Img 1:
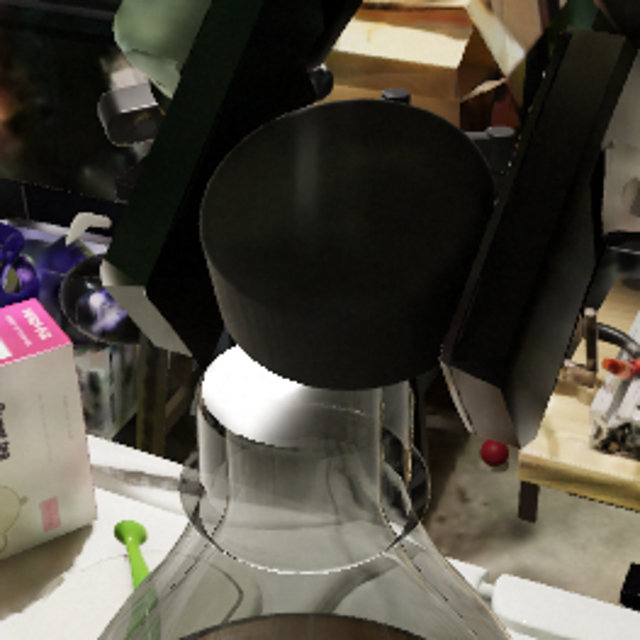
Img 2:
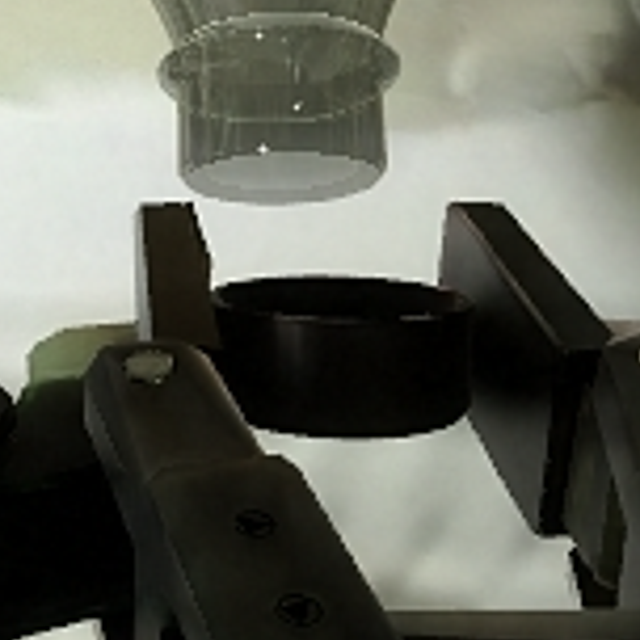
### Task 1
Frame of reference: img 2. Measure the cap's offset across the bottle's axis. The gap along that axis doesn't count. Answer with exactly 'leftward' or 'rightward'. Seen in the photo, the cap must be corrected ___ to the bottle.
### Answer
leftward
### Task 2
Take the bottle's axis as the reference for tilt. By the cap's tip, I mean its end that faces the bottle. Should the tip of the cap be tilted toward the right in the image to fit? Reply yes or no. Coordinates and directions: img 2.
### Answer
no
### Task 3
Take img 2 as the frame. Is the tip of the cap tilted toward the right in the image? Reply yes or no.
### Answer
yes
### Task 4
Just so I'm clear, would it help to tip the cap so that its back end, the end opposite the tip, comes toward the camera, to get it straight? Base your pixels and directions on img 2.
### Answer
Yes
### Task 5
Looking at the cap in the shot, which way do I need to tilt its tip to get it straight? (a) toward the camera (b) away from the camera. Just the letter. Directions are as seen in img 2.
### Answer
b
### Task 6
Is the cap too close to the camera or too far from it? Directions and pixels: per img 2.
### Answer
Too close
